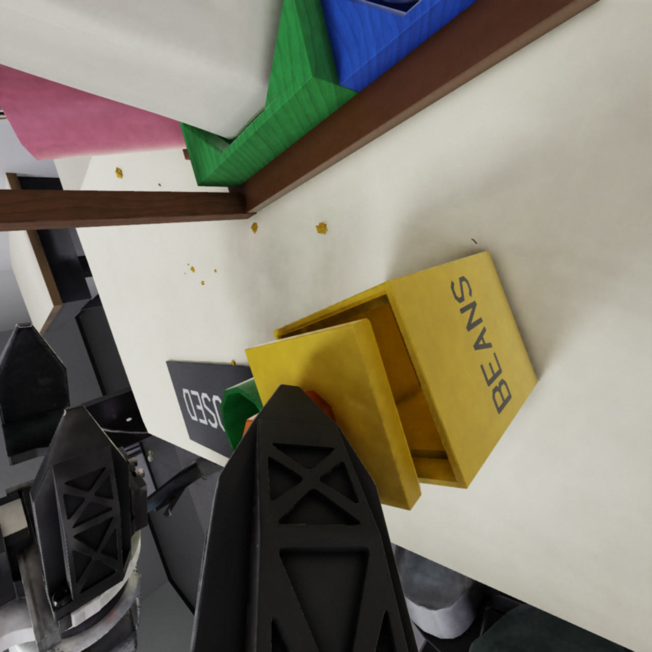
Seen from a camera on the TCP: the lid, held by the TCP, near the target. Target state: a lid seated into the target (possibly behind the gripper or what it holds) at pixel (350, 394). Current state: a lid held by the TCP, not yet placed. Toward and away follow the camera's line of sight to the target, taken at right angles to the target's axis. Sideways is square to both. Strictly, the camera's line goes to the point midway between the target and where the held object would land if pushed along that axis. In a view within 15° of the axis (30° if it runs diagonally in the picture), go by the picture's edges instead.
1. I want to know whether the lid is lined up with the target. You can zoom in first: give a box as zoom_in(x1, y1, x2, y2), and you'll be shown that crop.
zoom_in(160, 170, 540, 550)
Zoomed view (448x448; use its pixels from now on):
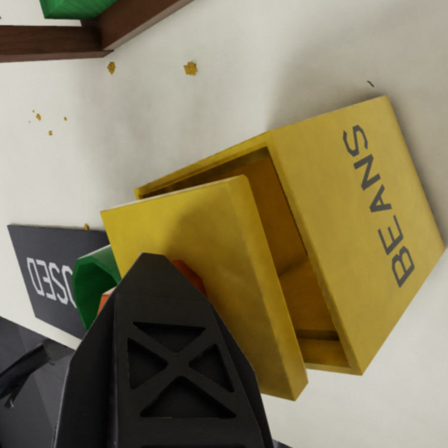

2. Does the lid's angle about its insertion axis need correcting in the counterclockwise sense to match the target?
Yes.

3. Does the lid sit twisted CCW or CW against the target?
It sits twisted 5° CW.

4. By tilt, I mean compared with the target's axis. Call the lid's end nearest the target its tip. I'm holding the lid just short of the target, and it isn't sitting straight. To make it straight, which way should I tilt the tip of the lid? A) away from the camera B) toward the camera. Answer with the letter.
B

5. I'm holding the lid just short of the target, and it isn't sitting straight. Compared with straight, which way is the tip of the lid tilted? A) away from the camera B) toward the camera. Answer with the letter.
A

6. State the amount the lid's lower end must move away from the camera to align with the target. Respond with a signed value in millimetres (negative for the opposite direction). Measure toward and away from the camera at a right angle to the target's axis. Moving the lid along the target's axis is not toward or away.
-5.2

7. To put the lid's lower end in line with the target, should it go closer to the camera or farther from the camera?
closer

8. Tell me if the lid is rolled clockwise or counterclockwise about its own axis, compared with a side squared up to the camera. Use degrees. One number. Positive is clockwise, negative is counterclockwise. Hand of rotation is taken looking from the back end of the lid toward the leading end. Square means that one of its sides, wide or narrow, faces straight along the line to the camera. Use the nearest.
22

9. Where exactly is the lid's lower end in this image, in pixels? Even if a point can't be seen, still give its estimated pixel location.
(203, 277)

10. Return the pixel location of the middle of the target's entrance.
(224, 264)

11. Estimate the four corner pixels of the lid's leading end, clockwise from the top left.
(122, 204), (249, 173), (311, 376), (170, 351)

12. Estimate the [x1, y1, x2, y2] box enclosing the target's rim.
[138, 143, 349, 366]

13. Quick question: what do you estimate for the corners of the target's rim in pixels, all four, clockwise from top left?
(138, 194), (264, 143), (349, 366), (197, 348)

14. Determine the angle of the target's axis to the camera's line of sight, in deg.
49°

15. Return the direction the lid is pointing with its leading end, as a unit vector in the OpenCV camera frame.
[0.65, -0.25, 0.72]

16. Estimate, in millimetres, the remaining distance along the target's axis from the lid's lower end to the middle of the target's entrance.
3.7 mm

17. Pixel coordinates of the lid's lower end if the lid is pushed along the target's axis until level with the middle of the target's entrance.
(213, 271)
